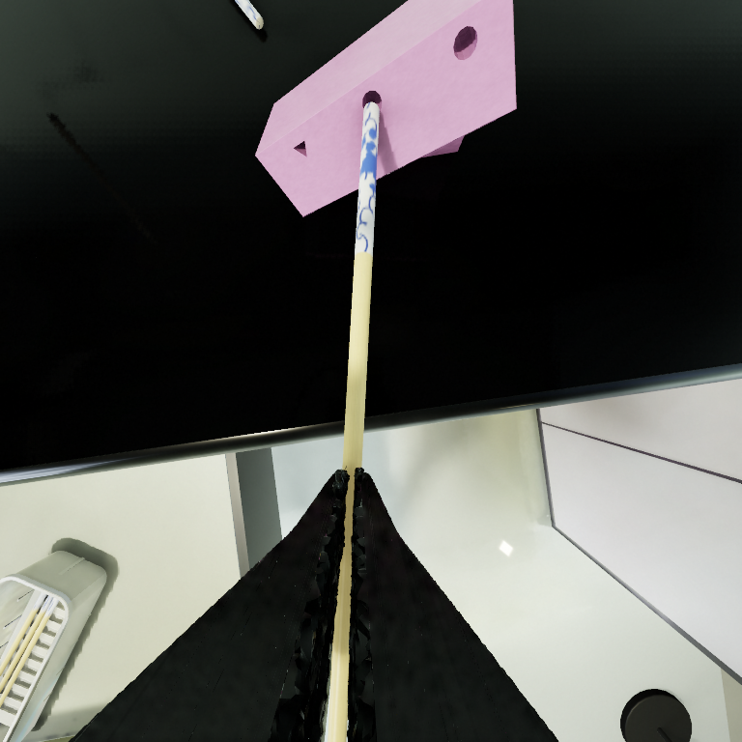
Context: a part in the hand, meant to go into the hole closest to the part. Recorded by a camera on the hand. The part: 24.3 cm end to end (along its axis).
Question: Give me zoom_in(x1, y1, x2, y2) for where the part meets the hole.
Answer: zoom_in(310, 70, 410, 170)
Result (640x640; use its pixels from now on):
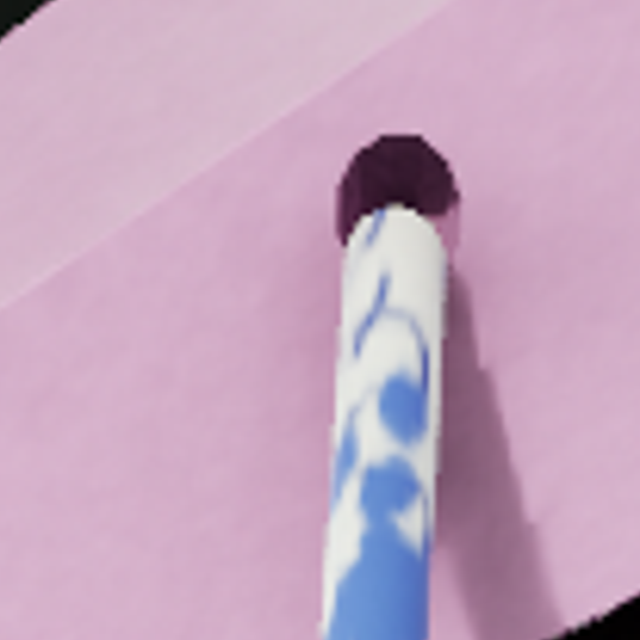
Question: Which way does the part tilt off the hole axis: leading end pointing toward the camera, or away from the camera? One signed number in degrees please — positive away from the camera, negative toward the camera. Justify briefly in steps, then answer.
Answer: If it were straight, the part would be seen about 22° from end-on
It's seen about 35° from end-on
Its rear end leans 35 - 22 = 13° away from the camera, so its leading end points toward the camera
Final answer: -13
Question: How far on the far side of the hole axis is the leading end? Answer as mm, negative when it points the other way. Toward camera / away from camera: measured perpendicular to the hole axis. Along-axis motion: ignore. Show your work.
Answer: Leading end at [396, 255], hole at [398, 216]
Gap along the axis ≈ 0.7 mm
Pushed straight in, it lands at [396, 250]
Its miss has a component of 34.2 px away from the camera
Scale that way ≈ 18.13 px/mm
Offset = 34.2 / 18.13 = 1.9 mm
Final answer: 1.9
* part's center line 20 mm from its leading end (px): [383, 482]
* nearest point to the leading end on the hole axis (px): [398, 221]
